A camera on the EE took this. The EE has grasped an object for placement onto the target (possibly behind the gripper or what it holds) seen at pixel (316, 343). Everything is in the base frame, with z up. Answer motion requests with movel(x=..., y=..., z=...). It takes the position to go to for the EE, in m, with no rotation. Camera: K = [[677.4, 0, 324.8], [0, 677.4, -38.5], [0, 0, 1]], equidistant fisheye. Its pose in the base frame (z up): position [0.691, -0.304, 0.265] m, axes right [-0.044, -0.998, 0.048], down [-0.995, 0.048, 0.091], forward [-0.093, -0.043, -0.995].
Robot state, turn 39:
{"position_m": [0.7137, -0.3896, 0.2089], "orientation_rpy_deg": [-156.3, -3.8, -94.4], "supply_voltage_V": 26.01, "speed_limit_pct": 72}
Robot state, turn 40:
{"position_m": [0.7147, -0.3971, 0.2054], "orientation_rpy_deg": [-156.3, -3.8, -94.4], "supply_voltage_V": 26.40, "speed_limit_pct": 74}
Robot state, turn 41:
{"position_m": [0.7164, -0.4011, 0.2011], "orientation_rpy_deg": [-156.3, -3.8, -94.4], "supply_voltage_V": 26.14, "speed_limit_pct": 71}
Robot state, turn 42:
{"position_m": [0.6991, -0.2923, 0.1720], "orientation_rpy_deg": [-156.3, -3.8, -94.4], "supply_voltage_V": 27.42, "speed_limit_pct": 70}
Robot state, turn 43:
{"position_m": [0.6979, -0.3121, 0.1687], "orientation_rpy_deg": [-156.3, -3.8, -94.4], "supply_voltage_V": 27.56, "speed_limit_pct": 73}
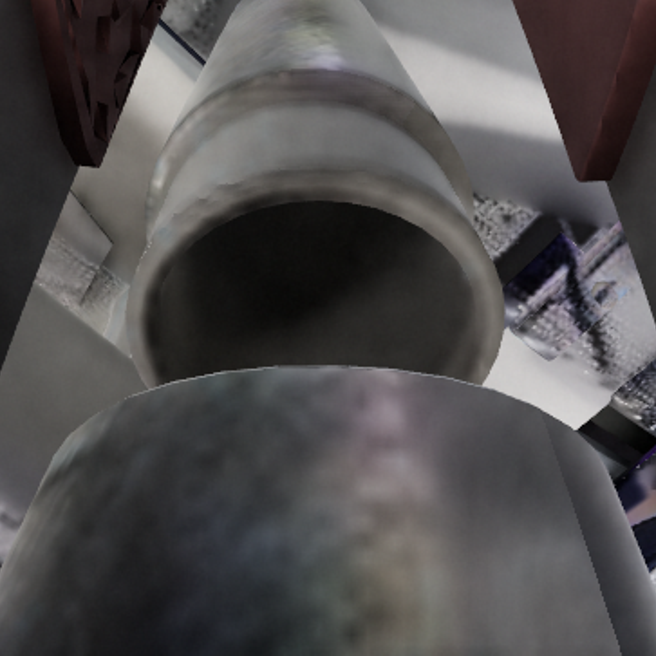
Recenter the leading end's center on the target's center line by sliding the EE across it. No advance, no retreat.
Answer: movel(x=0.7079, y=-0.3125, z=0.1687)
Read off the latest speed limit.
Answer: 73%
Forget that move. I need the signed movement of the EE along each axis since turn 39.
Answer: [-0.0158, 0.0775, -0.0402]
